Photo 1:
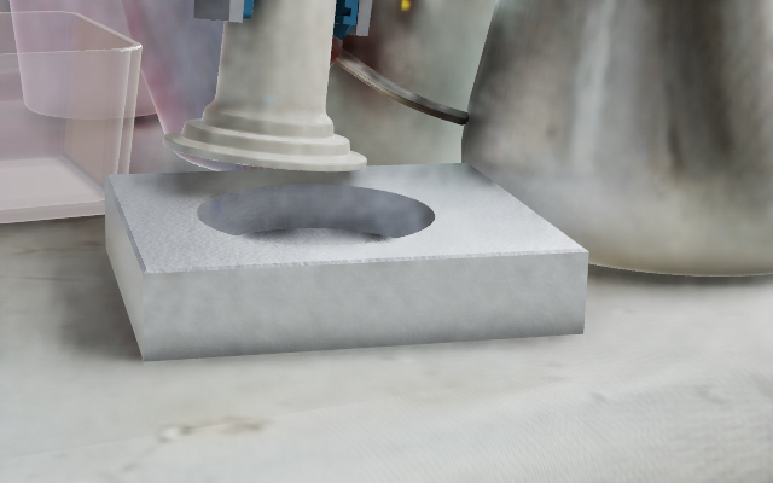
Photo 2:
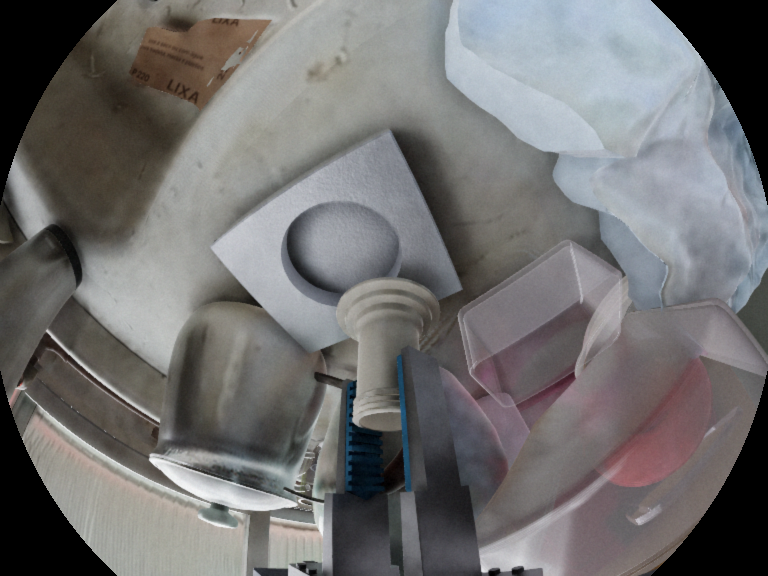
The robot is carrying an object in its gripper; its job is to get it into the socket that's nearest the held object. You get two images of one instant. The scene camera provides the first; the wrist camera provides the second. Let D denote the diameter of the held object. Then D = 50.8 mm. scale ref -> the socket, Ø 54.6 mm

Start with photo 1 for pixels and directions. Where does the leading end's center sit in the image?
(264, 154)
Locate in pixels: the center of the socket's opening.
(316, 212)
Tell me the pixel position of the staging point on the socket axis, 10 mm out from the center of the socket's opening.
(317, 170)
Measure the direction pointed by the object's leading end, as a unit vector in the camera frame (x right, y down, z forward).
[-0.12, 0.98, 0.16]
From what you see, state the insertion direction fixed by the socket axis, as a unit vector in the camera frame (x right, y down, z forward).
[-0.03, 0.96, 0.27]
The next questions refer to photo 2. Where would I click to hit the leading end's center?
(388, 315)
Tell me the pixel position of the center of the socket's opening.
(340, 259)
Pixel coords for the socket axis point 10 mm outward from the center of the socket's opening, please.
(339, 271)
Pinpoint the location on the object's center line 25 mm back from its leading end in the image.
(389, 359)
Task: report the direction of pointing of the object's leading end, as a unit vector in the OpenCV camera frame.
[-0.01, -0.69, 0.73]
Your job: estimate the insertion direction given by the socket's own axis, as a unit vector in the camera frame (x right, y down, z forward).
[-0.07, -0.59, 0.80]
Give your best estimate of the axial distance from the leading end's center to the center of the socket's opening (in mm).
5.8
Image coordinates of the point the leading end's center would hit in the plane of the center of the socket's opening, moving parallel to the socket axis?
(387, 308)
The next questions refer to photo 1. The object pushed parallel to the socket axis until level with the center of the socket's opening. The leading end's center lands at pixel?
(264, 177)
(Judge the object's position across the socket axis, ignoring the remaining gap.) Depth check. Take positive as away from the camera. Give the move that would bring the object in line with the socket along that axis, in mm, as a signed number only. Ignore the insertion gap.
-33.8
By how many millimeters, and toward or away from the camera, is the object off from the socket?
33.8 mm away from the camera.
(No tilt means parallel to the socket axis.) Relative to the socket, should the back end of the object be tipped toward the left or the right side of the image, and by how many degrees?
Toward the left side, 6 degrees
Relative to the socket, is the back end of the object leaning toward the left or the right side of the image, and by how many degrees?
Toward the right side, 6 degrees
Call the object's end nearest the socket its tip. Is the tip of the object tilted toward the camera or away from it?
toward
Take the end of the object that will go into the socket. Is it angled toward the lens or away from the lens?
Toward the lens
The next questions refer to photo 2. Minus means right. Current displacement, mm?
-21.3 mm
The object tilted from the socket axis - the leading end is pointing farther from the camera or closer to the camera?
closer
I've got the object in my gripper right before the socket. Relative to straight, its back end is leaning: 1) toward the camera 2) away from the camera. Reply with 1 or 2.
2
